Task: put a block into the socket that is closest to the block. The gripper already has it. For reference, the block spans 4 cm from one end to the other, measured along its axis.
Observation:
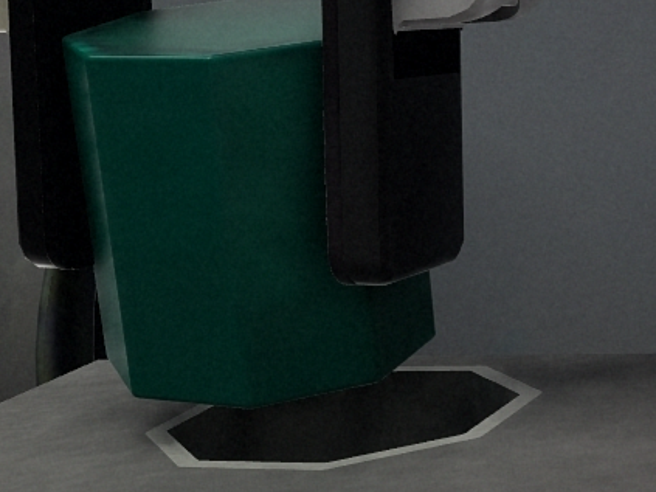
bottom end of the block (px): x=270, y=348
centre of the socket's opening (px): x=342, y=413
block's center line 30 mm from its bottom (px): x=243, y=104
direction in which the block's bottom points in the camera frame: [0.10, 0.96, 0.27]
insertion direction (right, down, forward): [0.13, 0.98, 0.14]
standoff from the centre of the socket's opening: 7.2 mm
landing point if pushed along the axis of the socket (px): x=277, y=406
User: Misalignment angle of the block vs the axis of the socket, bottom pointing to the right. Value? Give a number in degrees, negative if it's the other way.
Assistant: -1
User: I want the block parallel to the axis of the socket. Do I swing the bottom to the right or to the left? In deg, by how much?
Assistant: right, 1°
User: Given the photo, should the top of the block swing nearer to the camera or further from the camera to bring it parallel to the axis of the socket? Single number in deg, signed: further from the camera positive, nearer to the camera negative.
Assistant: 7
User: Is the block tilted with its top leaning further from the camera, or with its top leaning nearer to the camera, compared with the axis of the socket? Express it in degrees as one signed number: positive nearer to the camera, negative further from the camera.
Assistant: 7
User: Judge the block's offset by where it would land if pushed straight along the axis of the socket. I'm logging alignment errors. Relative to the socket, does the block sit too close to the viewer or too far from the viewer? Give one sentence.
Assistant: It sits too far from the viewer.
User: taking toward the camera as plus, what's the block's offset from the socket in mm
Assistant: -7.3 mm
